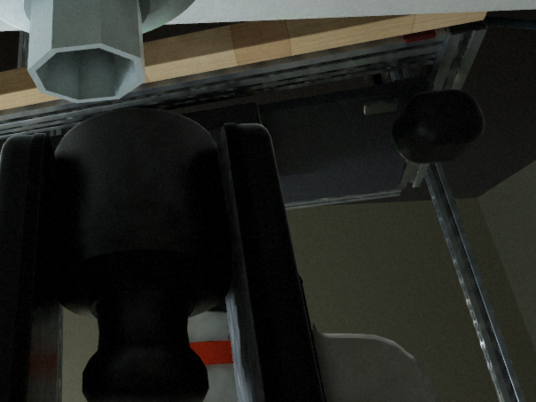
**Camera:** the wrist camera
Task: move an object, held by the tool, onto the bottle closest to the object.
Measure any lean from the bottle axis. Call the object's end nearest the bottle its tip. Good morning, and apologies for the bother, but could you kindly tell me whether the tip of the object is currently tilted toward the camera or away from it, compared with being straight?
Away
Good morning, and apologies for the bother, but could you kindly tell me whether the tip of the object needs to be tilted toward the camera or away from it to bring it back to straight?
Toward
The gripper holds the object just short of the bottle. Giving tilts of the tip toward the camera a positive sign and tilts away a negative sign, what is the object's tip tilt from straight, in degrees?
-13.8°
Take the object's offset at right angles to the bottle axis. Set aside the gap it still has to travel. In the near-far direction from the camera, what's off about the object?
It's too near the camera.
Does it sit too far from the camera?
No.
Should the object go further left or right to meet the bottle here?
left
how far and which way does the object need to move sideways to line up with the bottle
8.1 mm left
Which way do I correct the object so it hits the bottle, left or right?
left
